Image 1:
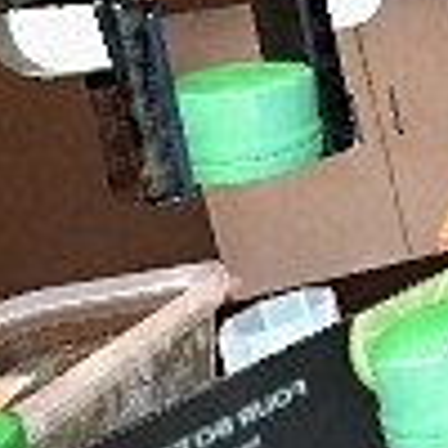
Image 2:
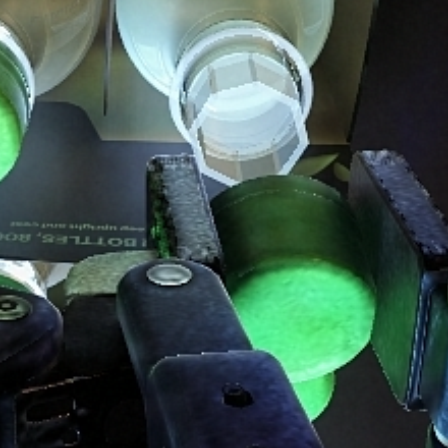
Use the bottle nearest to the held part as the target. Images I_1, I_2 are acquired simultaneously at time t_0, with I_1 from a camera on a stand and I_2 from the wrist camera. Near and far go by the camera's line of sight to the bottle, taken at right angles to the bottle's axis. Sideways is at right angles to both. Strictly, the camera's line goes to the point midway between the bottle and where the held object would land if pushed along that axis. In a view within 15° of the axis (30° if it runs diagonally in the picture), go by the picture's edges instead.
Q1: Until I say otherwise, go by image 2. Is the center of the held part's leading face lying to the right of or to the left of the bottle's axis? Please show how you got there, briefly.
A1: Leading end at (272, 243), bottle at (248, 137)
Gap along the axis ≈ 32.6 mm
Pushed straight on, it lands at (254, 146)
Its miss has a component of 4.0 px right
Scale that way ≈ 5.87 px/mm
Offset = 4.0 / 5.87 = 0.7 mm
So: right

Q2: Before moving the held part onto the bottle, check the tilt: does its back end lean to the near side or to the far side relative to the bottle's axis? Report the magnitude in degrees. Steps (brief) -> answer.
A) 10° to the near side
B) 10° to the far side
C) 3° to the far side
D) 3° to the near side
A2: Leading end at (272, 243)
10 mm back along its center line: (282, 288)
If it were straight, that would be at (278, 279)
The difference has a component of 10.0 px to the far side
At about 5.92 px/mm, that's 10.0 / 5.92 = 1.7 mm
Its back end leans asin(1.7 / 10) = 10° that way, so its leading end points to the near side
So: B

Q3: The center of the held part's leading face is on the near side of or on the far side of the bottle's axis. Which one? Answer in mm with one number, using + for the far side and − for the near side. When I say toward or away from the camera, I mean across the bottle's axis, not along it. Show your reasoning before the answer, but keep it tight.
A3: Image 2: leading end at (272, 243), bottle at (248, 137)
Image 1: leading end at (248, 159), bottle at (277, 311)
Let g be the gap along the axis, d the offset away from image 2's camera, and s the offset to the right in image 2
s ≈ 0.7 mm
In image 2 it looks 16.1 mm out along the axis: 0.44 g + 0.9 d = 16.1
In image 1 it looks 30.5 mm out along the axis: 0.95 g - 0.27 d + 0.16 s = 30.5
Solving: g = 32.5 mm, d = 2.0 mm
So: +2.0
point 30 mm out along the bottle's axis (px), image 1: (241, 173)
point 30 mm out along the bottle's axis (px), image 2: (263, 223)
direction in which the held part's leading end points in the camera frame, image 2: [-0.02, -0.64, 0.77]
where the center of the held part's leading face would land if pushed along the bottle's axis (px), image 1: (287, 310)

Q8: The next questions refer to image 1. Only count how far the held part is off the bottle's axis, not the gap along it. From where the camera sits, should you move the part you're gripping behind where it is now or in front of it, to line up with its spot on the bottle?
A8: Behind
